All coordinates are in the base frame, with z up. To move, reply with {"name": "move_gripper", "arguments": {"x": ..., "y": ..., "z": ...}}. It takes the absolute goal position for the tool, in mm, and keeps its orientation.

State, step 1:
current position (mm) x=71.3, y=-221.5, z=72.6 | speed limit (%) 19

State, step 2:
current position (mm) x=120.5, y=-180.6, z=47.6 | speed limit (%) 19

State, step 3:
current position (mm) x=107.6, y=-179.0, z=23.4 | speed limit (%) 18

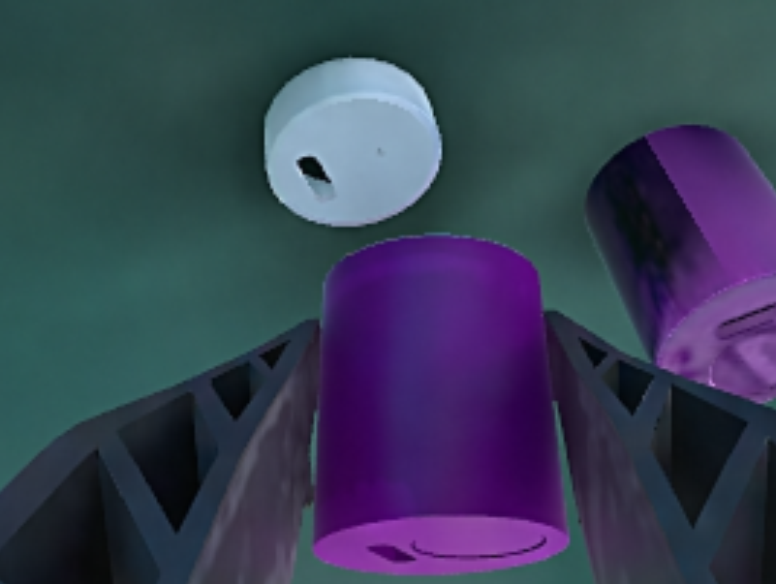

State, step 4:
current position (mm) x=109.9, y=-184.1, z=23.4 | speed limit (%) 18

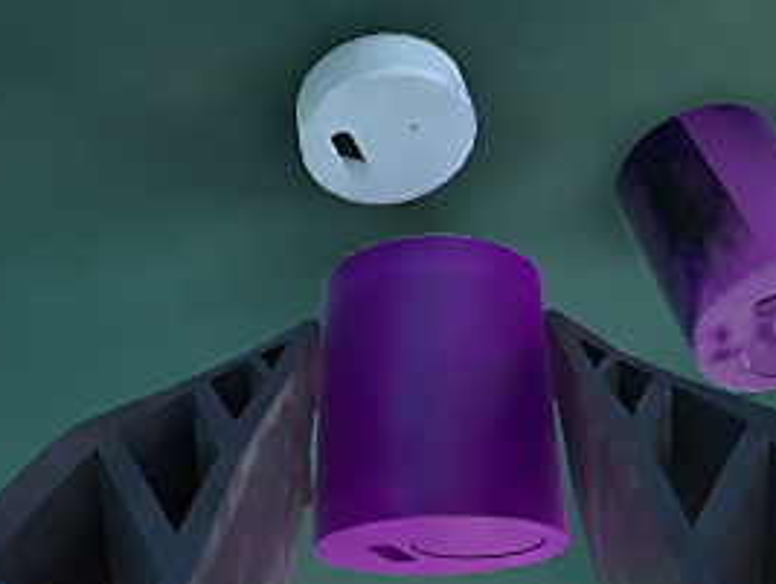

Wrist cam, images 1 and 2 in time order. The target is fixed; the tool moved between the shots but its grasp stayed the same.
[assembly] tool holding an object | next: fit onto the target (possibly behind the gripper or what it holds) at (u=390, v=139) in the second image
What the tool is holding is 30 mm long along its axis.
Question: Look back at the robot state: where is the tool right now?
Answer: x=109.9, y=-184.1, z=23.4

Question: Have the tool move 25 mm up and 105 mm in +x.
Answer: {"name": "move_gripper", "arguments": {"x": 214.9, "y": -184.1, "z": 48.4}}

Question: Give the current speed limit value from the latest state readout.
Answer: 18%
